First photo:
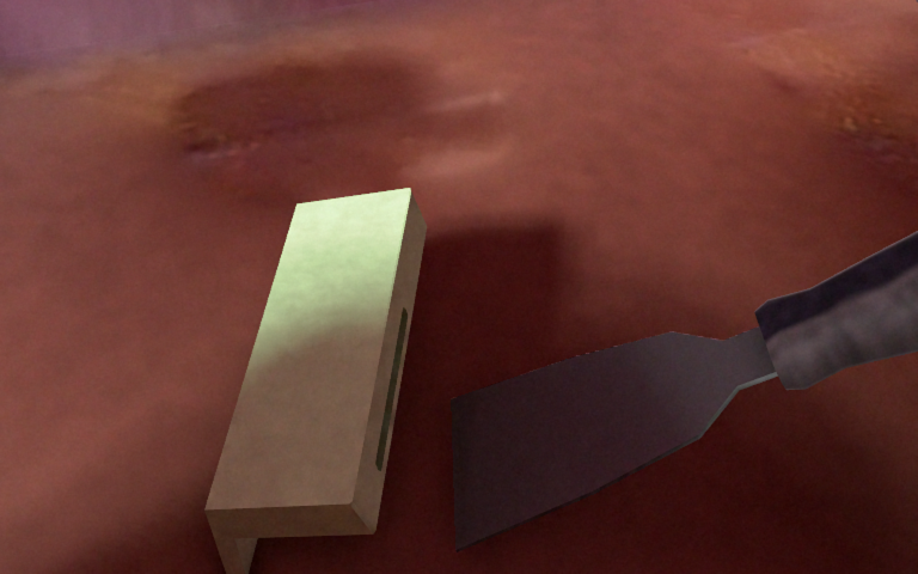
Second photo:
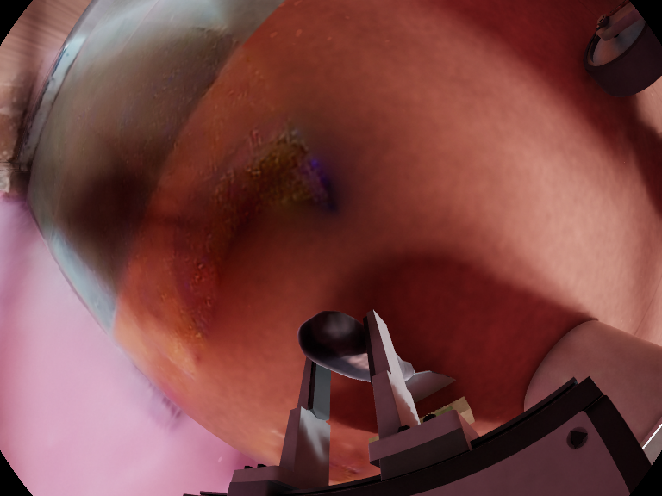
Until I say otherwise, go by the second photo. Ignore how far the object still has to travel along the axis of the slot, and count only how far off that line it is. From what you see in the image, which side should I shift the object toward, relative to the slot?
The left
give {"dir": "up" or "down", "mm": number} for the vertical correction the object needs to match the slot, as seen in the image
{"dir": "down", "mm": 20.5}
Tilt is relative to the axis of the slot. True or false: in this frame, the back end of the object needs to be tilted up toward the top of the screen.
True
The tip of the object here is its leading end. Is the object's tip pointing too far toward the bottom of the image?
No
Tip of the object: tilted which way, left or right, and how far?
7.5° to the right
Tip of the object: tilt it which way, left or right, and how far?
7.5° to the left
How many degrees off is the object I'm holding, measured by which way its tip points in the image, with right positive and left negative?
7.5°
